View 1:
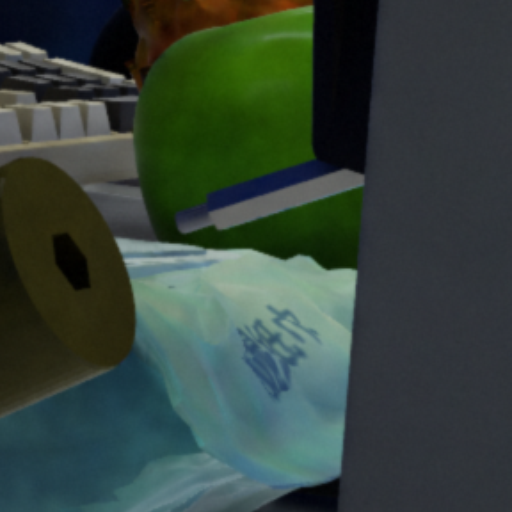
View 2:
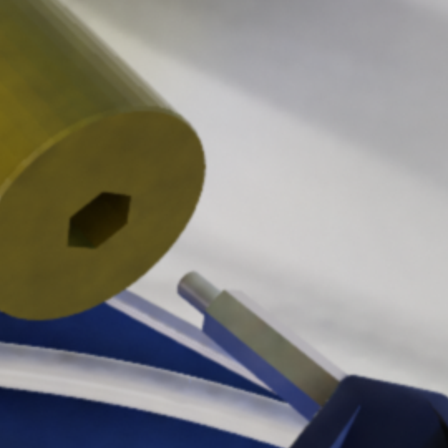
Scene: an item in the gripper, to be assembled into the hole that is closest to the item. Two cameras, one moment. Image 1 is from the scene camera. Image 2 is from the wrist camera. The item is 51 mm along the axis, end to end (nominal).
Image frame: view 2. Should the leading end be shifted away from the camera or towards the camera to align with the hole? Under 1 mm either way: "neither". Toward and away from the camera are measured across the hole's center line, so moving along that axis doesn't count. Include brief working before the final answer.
View 2: leading end at (186, 282), hole at (99, 220)
View 1: leading end at (179, 223), hole at (71, 261)
Let g be the gap along the axis, d the offset away from view 2's camera, and s the offset to the right in view 2
s ≈ 2.5 mm
In view 2 it looks 10.3 mm out along the axis: 0.8 g + 0.59 d - 0.01 s = 10.3
In view 1 it looks 14.1 mm out along the axis: 0.9 g - 0.39 d + 0.21 s = 14.1
Solving: g = 14.3 mm, d = -1.9 mm
=> Away

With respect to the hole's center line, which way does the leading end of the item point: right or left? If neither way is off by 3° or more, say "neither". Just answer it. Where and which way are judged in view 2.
Left
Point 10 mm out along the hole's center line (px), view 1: (137, 231)
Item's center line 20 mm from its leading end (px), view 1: (324, 177)
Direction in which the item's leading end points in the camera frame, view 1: [-0.93, 0.29, 0.22]
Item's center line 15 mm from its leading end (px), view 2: (293, 369)
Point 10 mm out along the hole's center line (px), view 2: (150, 279)
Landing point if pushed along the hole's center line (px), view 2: (109, 197)
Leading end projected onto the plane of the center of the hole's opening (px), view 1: (85, 265)
